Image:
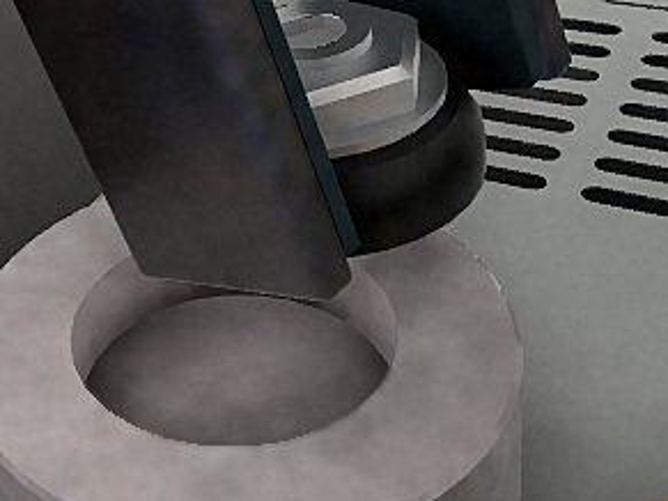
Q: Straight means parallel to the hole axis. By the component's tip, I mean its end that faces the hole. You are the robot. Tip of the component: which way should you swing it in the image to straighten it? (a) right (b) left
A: b
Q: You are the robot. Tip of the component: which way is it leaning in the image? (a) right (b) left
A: a
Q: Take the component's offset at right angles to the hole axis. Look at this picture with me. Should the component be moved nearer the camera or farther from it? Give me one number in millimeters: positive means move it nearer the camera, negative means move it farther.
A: +6.4 mm
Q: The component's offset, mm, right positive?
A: 10.3 mm
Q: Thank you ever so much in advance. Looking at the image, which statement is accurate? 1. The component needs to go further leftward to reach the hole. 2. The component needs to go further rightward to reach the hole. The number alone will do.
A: 1
